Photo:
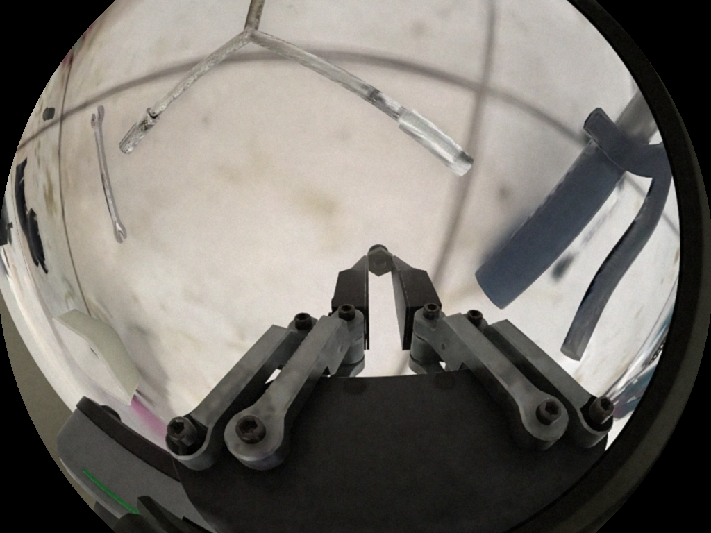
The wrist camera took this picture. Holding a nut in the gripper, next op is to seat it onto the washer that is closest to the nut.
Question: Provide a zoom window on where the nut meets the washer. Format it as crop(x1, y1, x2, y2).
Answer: crop(340, 200, 440, 300)
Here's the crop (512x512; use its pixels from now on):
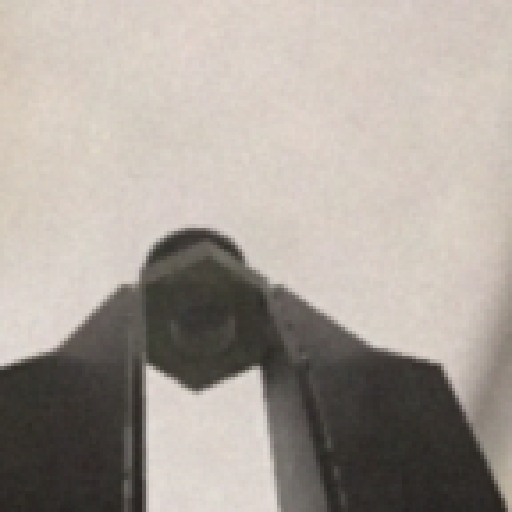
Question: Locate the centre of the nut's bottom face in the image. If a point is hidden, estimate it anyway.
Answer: (200, 305)
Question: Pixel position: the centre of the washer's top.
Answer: (195, 286)
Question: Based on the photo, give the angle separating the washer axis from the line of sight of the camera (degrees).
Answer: 21 degrees
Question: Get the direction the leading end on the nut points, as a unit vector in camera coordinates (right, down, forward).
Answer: [0.04, -0.43, 0.90]
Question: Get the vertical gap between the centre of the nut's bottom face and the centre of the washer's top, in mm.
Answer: 10 mm
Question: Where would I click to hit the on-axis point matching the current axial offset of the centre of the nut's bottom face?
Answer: (199, 318)
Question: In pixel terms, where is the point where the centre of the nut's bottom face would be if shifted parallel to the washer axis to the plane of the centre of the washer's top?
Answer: (196, 274)
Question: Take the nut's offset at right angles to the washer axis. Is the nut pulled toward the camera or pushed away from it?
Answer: pulled
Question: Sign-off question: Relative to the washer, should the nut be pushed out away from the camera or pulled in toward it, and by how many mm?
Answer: Out away from the camera, 2 mm
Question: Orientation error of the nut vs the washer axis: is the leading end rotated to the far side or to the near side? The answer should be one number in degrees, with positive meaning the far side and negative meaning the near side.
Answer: -2
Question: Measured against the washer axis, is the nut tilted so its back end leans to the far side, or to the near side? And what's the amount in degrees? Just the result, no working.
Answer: Far side, 2 degrees
